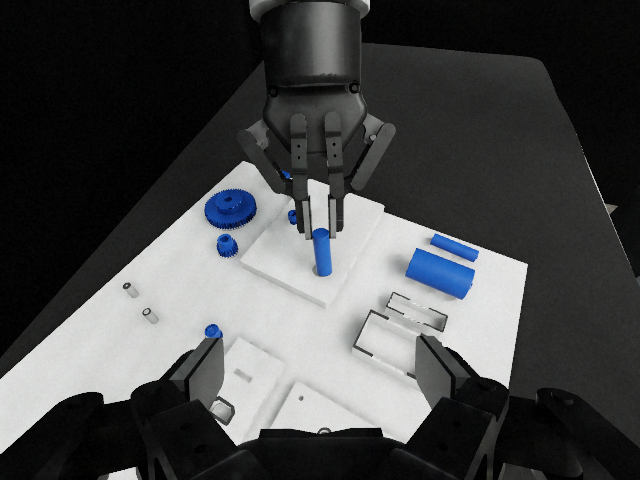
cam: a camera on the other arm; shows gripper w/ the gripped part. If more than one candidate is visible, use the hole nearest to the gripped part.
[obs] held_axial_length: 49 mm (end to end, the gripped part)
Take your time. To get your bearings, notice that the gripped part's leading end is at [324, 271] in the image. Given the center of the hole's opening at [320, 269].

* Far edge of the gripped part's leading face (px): [324, 265]

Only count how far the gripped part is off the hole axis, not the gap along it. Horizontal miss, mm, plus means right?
4 mm
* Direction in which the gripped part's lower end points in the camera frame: [0.09, 0.77, 0.63]
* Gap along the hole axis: 5 mm
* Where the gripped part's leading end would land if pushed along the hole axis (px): [324, 273]

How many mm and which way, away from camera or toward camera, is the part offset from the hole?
5 mm toward the camera.

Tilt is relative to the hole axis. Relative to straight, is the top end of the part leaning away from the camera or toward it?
It leans 11.5 degrees away from the camera.

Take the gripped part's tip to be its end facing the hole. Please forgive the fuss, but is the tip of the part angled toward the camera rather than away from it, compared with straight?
Yes

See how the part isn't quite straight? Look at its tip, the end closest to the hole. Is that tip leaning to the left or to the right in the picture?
Right

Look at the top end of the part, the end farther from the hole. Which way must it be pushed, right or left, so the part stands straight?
Right
